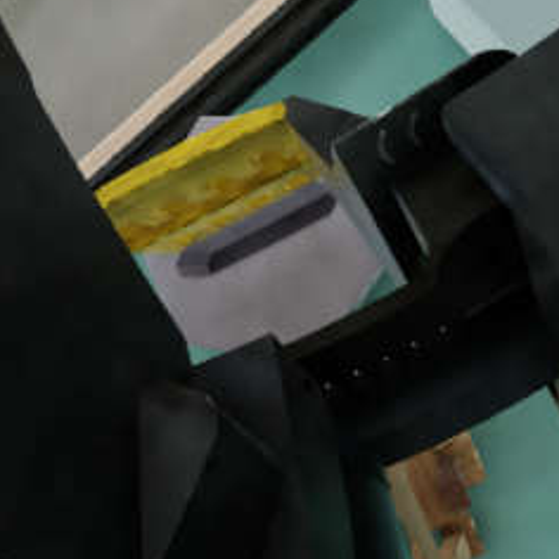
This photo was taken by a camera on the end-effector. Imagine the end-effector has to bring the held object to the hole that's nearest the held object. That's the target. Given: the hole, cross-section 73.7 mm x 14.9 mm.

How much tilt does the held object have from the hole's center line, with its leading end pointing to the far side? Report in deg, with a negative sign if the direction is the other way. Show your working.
Leading end at [248, 209]
50 mm back along its center line: [205, 194]
If it were straight, that would be at [201, 194]
The difference has a component of 3.8 px to the near side
At about 3.09 px/mm, that's 3.8 / 3.09 = 1.2 mm
Its back end leans asin(1.2 / 50) = 1° that way, so its leading end points to the far side
So: +1
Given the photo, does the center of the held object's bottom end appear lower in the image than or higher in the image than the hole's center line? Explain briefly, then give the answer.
Leading end at [248, 209], hole at [254, 233]
Gap along the axis ≈ 15.3 mm
Pushed straight in, it lands at [259, 213]
Its miss has a component of 20.4 px toward the top of the picture
Scale that way ≈ 2.45 px/mm
Offset = 20.4 / 2.45 = 8.3 mm
So: Higher
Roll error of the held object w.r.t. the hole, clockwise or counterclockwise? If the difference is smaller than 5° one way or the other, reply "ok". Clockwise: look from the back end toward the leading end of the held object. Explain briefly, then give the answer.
Across its leading end, its midline runs from [173, 248] to [327, 167]
Matched to the hole, that would run from [172, 247] to [327, 167]
So it's rolled about 0°
So: ok
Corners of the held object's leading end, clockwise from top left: [170, 242], [324, 161], [330, 172], [175, 253]
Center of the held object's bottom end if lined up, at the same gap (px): [243, 231]
